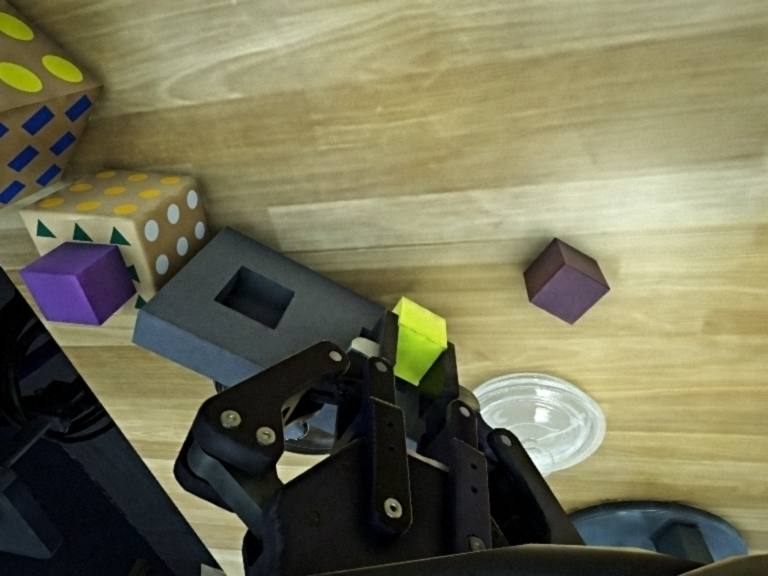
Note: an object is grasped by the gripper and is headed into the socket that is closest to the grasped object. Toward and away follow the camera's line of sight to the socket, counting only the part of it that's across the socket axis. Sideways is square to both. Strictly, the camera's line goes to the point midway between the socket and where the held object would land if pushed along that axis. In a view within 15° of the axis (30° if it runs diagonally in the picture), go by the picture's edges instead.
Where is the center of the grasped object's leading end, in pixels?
[396, 359]

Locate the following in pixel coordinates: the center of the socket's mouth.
[382, 358]

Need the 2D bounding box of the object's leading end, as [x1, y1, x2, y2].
[371, 333, 418, 386]

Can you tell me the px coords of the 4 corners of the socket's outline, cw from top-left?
[362, 326], [411, 351], [405, 393], [349, 366]

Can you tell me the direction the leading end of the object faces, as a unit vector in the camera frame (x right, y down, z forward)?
[-0.49, 0.76, 0.43]

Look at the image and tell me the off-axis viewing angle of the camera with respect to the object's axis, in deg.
58

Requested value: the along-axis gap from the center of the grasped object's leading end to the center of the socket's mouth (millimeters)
5

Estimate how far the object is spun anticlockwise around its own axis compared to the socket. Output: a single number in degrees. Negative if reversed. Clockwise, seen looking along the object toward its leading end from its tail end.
0

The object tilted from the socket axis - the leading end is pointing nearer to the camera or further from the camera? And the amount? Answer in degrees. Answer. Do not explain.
8° nearer

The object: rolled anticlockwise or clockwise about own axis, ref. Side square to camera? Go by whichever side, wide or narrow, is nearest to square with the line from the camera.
Anticlockwise

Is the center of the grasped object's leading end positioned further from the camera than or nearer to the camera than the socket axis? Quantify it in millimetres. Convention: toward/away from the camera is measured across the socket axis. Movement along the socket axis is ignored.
0 mm
